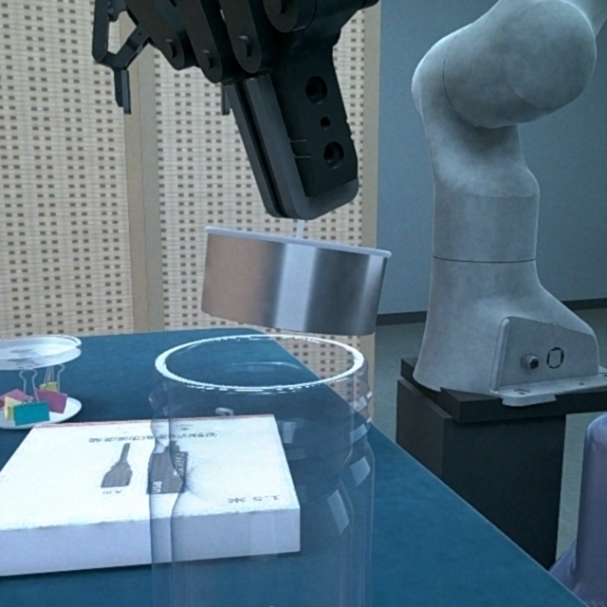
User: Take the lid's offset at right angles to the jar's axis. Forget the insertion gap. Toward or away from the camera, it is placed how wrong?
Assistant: Too much toward the camera
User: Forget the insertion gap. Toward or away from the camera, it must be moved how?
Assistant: Away from the camera
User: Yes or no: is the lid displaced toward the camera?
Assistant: Yes
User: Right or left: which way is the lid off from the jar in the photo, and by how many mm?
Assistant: Right, 7.6 mm
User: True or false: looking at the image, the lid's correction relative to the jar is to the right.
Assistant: False
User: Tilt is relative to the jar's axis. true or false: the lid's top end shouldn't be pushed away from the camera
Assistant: true
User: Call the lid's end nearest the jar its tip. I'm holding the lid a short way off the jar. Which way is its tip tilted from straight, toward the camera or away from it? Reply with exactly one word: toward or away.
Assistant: toward
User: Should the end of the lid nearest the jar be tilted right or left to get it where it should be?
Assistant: right
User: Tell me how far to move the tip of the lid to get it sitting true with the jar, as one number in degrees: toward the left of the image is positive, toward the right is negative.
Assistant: -8°
